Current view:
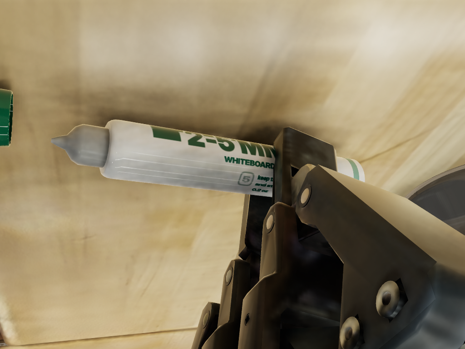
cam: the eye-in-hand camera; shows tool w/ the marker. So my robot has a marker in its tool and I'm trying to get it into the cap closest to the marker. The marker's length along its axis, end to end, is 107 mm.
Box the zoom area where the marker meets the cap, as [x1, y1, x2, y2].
[0, 20, 250, 270]
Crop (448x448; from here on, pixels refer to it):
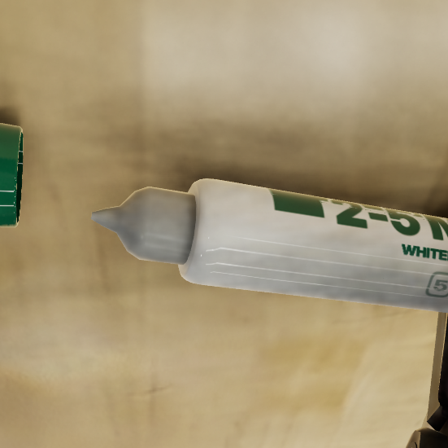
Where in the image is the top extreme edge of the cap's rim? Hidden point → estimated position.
(22, 131)
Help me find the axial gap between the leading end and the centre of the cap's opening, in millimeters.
10.4 mm
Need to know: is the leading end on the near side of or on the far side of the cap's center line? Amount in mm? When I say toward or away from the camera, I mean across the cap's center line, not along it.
Can't tell exactly from this view: somewhere between 5.0 mm to the near side and 7.0 mm to the far side. A closer look or another angle would help.
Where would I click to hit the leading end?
(91, 215)
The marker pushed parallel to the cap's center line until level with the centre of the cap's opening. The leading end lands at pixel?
(18, 210)
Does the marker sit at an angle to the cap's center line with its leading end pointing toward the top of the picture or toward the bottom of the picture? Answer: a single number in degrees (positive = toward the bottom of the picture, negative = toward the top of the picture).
-4
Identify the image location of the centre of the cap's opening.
(19, 177)
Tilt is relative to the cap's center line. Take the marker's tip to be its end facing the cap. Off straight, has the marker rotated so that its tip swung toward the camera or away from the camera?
Toward the camera
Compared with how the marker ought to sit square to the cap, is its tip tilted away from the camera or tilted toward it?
Toward it
